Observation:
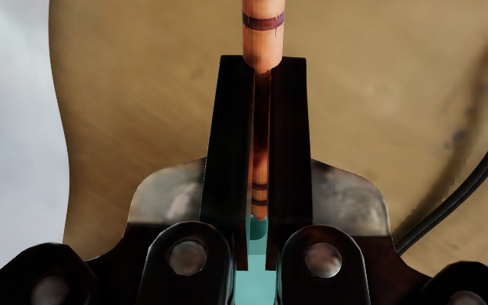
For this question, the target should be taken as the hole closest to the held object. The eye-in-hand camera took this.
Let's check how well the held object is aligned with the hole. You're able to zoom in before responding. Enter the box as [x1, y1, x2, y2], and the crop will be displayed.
[180, 130, 320, 270]
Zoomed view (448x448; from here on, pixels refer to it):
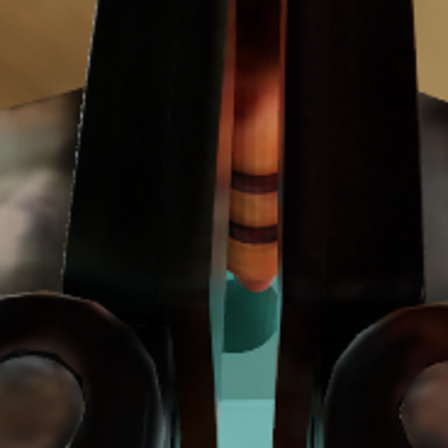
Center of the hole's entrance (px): (231, 309)
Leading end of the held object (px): (255, 279)
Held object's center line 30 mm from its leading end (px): (258, 38)
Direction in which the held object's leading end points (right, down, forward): [0.02, 0.69, 0.72]
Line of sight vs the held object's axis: 36°
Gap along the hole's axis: 2 mm
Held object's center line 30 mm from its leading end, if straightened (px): (283, 36)
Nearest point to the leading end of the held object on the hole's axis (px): (232, 296)
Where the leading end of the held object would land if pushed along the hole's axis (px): (254, 292)

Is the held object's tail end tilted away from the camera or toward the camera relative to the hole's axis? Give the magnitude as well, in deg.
Toward, 1°

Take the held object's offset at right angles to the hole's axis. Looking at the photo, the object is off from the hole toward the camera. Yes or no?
No

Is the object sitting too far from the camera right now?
Yes

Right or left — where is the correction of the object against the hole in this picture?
Left

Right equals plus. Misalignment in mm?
2 mm

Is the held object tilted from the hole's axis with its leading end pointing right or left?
Right
